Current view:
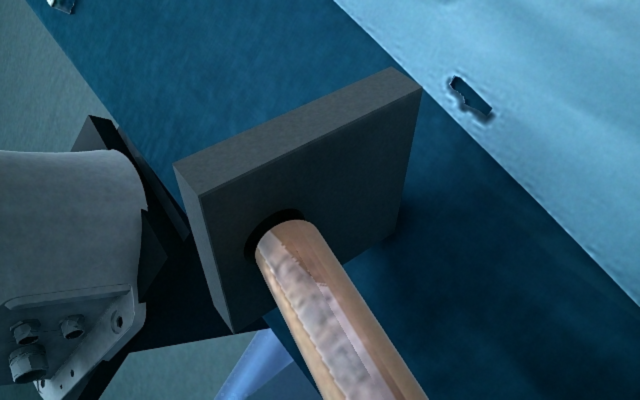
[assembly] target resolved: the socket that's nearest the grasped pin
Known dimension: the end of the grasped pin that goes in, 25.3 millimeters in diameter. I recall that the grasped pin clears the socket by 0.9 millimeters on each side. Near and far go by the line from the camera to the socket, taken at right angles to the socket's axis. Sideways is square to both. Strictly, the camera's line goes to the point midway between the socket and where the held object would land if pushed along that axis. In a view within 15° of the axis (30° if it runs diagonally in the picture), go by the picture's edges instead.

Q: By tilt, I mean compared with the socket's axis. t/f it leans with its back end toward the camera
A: true

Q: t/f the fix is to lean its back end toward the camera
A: false

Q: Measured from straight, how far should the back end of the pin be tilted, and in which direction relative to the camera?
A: 8.9°, away from the camera

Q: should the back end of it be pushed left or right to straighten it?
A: right

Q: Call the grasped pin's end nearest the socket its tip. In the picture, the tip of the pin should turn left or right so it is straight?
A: left

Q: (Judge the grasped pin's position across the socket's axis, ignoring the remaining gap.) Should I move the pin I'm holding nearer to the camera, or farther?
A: I should move it nearer.

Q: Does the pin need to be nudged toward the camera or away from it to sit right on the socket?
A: Toward it

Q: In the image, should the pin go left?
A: Yes

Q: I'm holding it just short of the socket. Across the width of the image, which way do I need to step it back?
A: To the left.

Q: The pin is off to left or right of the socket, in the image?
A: Right
